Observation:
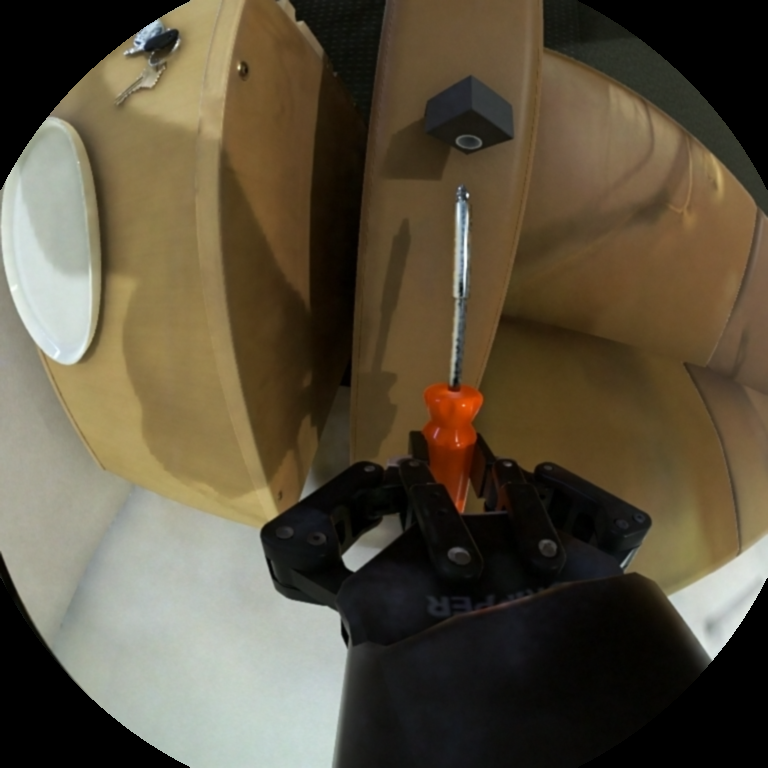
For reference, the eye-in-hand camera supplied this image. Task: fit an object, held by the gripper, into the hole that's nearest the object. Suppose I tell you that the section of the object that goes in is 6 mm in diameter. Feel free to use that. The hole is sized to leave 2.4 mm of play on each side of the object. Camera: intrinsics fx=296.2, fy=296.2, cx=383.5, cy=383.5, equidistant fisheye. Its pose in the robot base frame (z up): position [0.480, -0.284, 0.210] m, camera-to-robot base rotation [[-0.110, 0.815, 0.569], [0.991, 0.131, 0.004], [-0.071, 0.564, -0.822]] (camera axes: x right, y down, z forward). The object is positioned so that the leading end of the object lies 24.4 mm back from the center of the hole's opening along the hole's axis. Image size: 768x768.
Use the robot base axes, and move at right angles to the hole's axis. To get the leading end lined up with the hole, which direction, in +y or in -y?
+y

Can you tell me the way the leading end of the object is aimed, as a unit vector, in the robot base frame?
[-0.95, -0.11, -0.30]

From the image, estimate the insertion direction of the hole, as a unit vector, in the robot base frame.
[-0.94, -0.03, -0.35]

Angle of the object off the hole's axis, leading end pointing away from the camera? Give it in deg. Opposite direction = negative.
-4

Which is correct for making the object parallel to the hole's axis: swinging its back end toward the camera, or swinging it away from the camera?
Toward

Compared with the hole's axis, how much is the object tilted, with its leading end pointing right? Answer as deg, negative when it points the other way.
-3

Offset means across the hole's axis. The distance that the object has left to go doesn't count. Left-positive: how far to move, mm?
-2.7 mm

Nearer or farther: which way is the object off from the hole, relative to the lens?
Farther

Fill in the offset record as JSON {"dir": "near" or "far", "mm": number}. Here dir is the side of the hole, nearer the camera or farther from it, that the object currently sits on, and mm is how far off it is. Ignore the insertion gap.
{"dir": "far", "mm": 3.3}

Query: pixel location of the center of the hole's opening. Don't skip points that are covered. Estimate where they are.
[468, 142]

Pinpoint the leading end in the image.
[462, 184]

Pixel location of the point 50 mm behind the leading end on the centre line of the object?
[461, 282]

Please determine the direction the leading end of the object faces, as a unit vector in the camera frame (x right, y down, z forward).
[0.02, -0.95, -0.30]

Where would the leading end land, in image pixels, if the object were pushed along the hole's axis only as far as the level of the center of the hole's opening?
[463, 144]

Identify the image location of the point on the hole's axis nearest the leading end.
[467, 181]
